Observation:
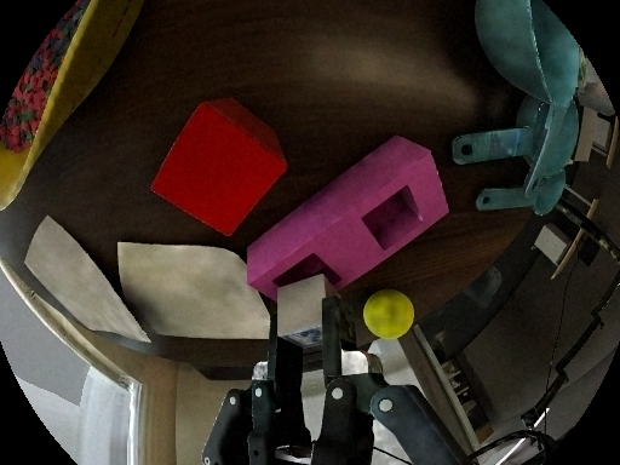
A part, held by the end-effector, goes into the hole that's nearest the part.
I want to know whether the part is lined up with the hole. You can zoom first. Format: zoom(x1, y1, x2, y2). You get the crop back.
zoom(240, 220, 380, 360)
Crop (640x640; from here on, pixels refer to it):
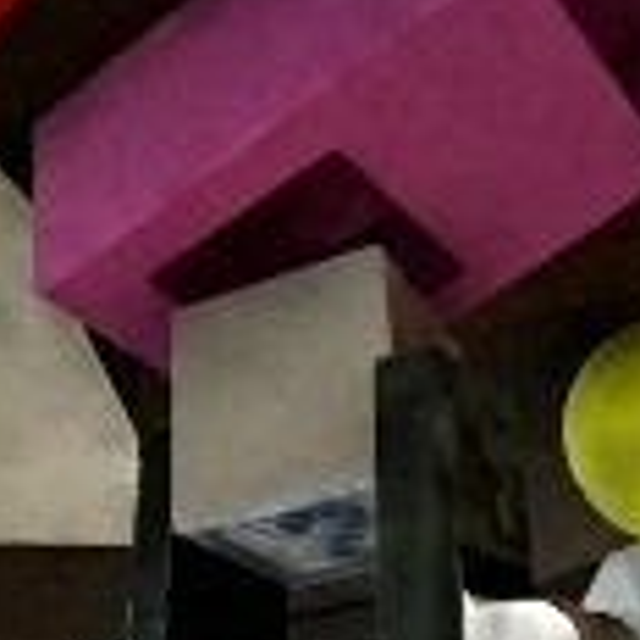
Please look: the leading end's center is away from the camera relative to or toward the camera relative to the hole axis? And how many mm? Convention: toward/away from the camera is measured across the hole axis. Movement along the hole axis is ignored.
Away, 6.6 mm
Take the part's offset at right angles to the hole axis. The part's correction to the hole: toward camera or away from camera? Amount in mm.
Toward camera, 6.6 mm.
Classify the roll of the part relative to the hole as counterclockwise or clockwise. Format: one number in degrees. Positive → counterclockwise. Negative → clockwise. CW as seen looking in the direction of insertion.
-10.0
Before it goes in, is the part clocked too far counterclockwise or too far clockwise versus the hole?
clockwise
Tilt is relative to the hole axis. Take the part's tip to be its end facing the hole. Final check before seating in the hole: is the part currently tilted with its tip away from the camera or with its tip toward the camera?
It is tilted with its tip 6.7° toward the camera.
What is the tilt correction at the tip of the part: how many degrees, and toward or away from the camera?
6.7° away from the camera
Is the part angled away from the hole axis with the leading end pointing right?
Yes
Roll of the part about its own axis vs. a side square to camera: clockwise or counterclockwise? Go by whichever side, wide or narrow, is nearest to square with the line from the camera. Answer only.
Counterclockwise
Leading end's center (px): [322, 329]
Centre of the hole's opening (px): [313, 276]
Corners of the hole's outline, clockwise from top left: [142, 279], [334, 145], [470, 270], [296, 380]
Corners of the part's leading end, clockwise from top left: [169, 308], [377, 237], [460, 345], [278, 401]
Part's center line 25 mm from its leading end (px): [343, 516]
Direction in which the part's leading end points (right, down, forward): [-0.09, -0.69, 0.72]
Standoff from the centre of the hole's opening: 3.1 mm
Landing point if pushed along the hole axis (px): [317, 311]
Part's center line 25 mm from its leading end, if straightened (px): [368, 500]
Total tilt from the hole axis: 10.0 degrees
